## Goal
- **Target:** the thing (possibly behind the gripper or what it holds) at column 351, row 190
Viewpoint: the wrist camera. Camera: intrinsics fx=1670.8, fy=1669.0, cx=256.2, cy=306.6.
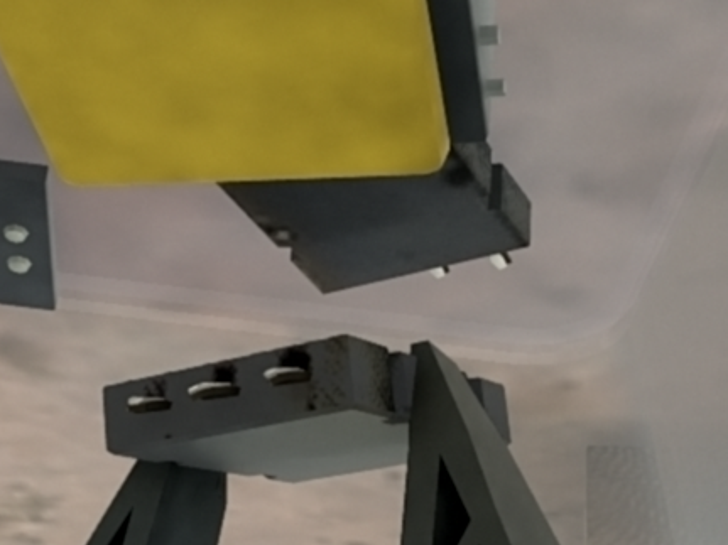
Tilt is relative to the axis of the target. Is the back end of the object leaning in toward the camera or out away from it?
away

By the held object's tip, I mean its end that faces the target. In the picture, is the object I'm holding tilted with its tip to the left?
Yes

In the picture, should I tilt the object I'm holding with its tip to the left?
No

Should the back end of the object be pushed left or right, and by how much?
Left, 11°

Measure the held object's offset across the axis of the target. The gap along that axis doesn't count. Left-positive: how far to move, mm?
-2 mm

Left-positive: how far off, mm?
2 mm
